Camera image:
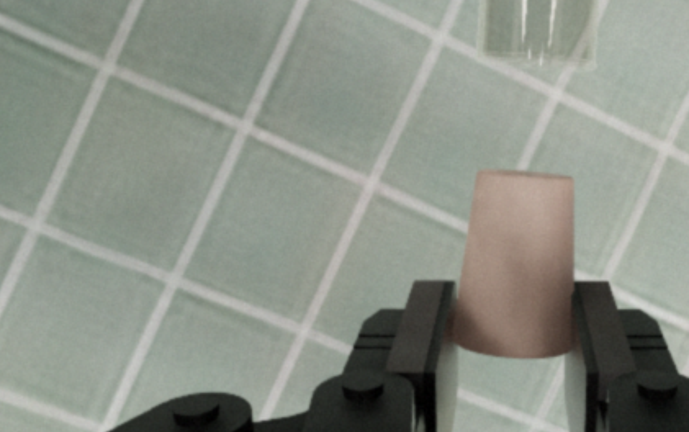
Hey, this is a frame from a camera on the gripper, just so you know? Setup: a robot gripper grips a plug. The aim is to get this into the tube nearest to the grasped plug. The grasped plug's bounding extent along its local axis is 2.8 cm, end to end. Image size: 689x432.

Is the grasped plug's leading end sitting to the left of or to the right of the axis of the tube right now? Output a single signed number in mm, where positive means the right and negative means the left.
0
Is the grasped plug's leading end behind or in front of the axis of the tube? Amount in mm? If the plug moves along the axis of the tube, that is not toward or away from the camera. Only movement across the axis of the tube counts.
Unclear from this view: somewhere between 9 mm in front and 13 mm behind. A closer look or another angle would help.
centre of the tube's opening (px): (535, 65)
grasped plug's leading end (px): (525, 173)
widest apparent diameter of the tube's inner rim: 105 px
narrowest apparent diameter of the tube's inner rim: 6 px
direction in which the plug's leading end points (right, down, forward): [0.08, -0.99, -0.09]
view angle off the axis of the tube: 87°
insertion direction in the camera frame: [0.07, -0.99, -0.10]
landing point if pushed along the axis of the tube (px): (533, 64)
